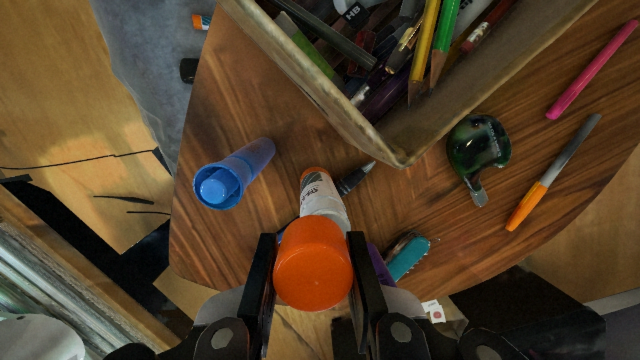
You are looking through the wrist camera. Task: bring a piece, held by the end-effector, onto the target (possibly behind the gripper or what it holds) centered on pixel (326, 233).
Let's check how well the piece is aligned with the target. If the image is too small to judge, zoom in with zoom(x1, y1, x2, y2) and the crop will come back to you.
zoom(240, 180, 380, 320)
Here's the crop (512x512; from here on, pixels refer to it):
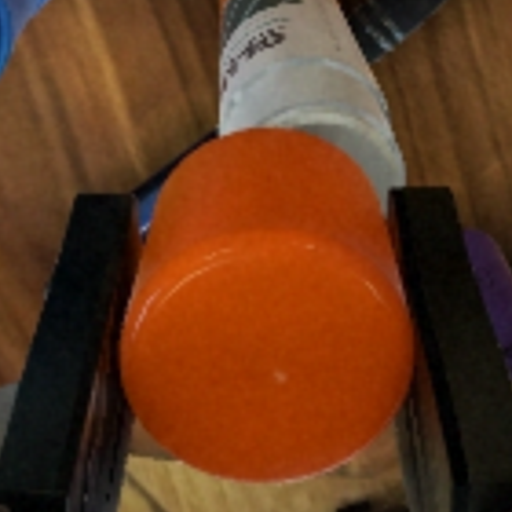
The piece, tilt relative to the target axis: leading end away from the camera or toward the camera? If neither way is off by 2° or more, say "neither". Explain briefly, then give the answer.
If it were straight, the piece would be seen about 30° from end-on
It's seen about 29° from end-on
Its rear end leans 30 - 29 = 1° toward the camera, so its leading end points away from the camera
Answer: neither
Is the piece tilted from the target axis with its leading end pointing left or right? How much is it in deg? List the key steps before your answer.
Leading end at [268, 232]
20 mm back along its center line: [273, 334]
If it were straight, that would be at [280, 338]
The difference has a component of 5.9 px left
At about 10.32 px/mm, that's 5.9 / 10.32 = 0.6 mm
Its rear end leans asin(0.6 / 20) = 2° that way, so its leading end points right
Answer: right, 2°
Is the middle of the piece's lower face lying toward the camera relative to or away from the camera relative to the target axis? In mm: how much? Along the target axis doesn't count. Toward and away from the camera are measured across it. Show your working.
Leading end at [268, 232], target at [317, 194]
Gap along the axis ≈ 11.7 mm
Pushed straight on, it lands at [263, 186]
Its miss has a component of 17.8 px toward the camera
Scale that way ≈ 6.78 px/mm
Offset = 17.8 / 6.78 = 2.6 mm
Answer: toward, 2.6 mm
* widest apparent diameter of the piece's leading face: 232 px
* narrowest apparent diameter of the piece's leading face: 205 px
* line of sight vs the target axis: 28°
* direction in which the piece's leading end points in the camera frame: [-0.05, -0.23, 0.97]
